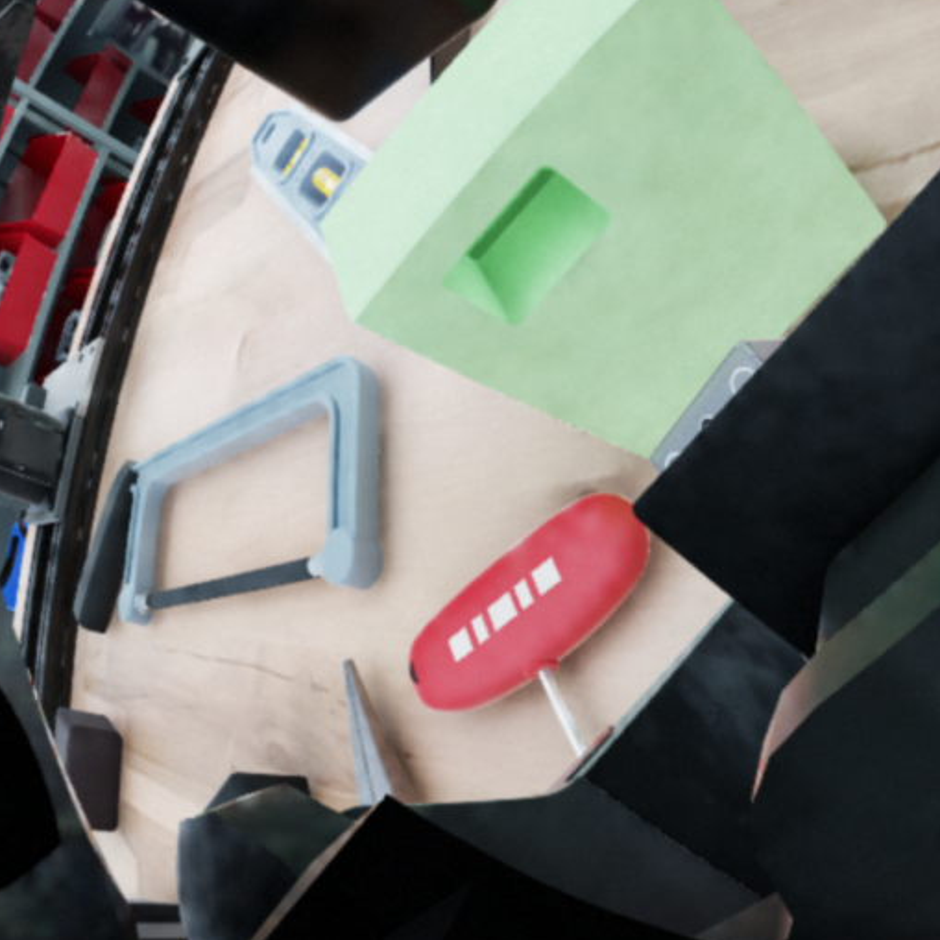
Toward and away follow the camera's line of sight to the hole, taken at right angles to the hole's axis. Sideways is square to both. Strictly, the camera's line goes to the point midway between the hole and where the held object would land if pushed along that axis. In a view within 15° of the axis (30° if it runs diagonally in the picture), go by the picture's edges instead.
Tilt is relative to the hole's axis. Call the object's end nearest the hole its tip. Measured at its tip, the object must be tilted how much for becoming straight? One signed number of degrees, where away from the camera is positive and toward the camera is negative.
+13°

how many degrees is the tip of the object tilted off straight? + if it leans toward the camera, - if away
+13°

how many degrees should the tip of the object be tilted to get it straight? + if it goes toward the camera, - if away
-13°

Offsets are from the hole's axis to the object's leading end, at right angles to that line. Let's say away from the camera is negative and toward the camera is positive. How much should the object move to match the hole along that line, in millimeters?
+13.9 mm

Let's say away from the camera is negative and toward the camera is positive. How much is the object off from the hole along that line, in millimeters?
-13.9 mm

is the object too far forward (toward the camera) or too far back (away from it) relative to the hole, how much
too far back, 13.9 mm

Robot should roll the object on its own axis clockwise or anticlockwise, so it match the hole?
clockwise

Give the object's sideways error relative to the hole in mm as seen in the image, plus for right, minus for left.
+10.3 mm

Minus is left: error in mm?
10.3 mm

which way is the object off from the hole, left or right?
right
